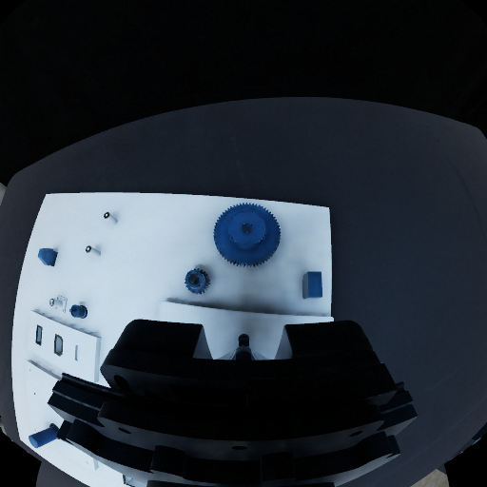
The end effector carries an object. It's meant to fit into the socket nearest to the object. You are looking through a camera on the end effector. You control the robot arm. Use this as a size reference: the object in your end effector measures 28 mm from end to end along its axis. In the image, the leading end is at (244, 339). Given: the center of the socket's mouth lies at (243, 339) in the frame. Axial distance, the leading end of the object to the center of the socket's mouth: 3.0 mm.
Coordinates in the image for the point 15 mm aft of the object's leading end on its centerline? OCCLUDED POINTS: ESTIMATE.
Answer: (243, 349)
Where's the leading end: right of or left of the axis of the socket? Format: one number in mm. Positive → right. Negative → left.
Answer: 0.2
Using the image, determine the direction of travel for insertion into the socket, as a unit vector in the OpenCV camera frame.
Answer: [0.00, 0.33, 0.95]
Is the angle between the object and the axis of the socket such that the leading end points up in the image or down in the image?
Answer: up
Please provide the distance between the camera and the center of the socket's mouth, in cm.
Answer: 18.8 cm
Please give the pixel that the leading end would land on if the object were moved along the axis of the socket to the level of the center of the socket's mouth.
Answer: (244, 339)
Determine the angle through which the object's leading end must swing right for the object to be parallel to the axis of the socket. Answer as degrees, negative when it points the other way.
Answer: -1
